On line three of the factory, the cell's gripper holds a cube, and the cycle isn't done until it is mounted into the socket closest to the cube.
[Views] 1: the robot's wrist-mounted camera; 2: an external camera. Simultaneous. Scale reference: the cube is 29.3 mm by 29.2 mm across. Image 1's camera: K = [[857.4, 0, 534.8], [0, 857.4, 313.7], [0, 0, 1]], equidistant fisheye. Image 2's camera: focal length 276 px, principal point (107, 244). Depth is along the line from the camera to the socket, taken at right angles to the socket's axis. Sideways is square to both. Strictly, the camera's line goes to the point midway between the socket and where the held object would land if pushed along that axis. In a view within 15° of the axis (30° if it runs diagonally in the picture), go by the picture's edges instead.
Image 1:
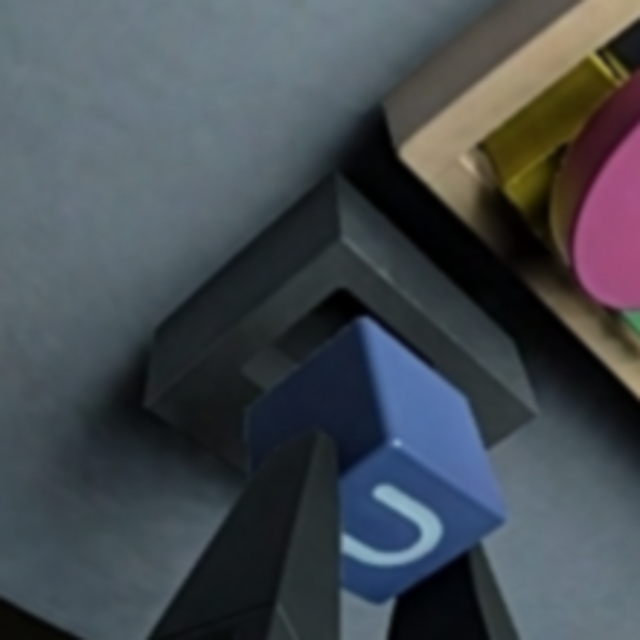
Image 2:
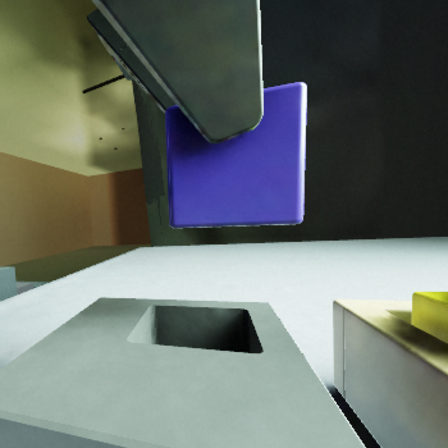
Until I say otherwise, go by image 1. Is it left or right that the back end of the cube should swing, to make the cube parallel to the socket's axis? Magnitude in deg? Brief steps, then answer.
Leading end at (356, 404)
20 mm back along its center line: (375, 489)
If it were straight, that would be at (368, 488)
The difference has a component of 6.7 px right
At about 6.27 px/mm, that's 6.7 / 6.27 = 1.1 mm
Its back end leans asin(1.1 / 20) = 3° that way, so its leading end points left
Answer: 3° left
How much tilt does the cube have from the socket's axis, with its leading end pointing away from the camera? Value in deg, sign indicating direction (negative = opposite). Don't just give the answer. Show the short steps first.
If it were straight, the cube would be seen about 42° from end-on
It's seen about 44° from end-on
Its back end leans 44 - 42 = 2° away from the camera, so its leading end points towards the camera
Answer: -2
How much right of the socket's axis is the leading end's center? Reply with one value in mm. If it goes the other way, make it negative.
2.5
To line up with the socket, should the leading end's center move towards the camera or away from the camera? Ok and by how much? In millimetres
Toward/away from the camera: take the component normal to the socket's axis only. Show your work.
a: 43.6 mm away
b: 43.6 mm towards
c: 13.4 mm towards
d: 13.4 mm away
Image 1: leading end at (356, 404), socket at (338, 368)
Image 2: leading end at (228, 222), socket at (193, 323)
Let g be the gap along the axis, d the offset away from image 1's camera, and s the offset to the right in image 1
s ≈ 2.5 mm
In image 1 it looks 6.6 mm out along the axis: 0.64 g + 0.77 d - 0.01 s = 6.6
In image 2 it looks 27.8 mm out along the axis: 0.94 g - 0.26 d - 0.24 s = 27.8
Solving: g = 26.5 mm, d = -13.4 mm
Answer: d
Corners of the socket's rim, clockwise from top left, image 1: (237, 370), (341, 284), (437, 366), (336, 441)
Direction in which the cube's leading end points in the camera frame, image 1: [-0.30, -0.60, 0.74]
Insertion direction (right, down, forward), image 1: [-0.25, -0.58, 0.77]
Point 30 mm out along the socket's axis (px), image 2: (187, 213)
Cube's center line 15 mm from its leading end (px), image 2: (227, 167)
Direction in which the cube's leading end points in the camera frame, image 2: [0.07, 0.99, 0.13]
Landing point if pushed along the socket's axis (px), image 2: (231, 314)
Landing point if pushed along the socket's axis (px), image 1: (344, 315)
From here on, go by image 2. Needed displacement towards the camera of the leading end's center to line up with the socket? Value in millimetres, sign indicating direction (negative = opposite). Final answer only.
8.8
